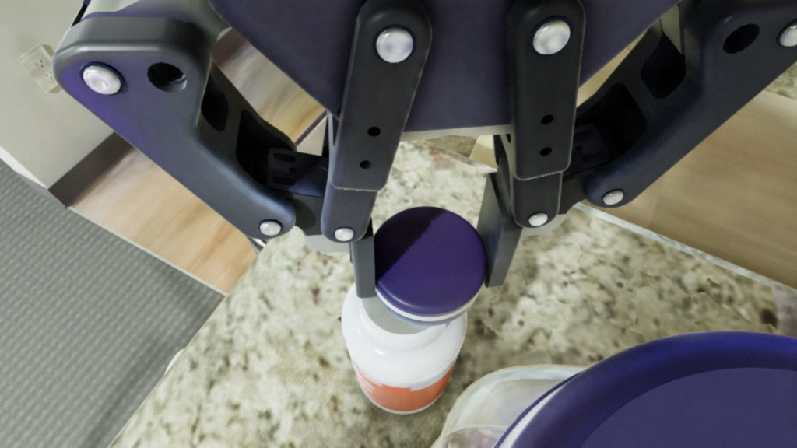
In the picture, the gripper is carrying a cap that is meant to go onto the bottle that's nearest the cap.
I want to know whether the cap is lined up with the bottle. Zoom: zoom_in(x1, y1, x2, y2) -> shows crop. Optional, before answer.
zoom_in(320, 120, 570, 370)
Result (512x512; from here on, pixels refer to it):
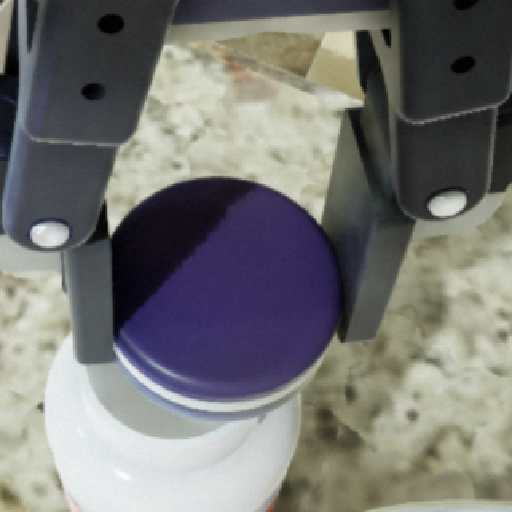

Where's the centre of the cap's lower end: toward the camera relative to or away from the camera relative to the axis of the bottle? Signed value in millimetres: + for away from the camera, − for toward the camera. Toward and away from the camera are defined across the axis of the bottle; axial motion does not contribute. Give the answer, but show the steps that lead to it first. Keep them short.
Bottom at [216, 313], bottle at [173, 353]
Gap along the axis ≈ 3.3 mm
Pushed straight on, it lands at [215, 321]
Its miss has a component of 35.0 px away from the camera
Scale that way ≈ 5.2 px/mm
Offset = 35.0 / 5.2 = 6.7 mm
Answer: 6.7

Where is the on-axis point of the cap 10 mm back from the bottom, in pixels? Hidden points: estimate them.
[220, 288]

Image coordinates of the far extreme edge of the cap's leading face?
[221, 215]

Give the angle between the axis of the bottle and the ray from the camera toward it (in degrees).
23 deg

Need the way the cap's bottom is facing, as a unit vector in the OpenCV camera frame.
[-0.02, 0.51, 0.86]

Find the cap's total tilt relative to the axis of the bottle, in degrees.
2 deg
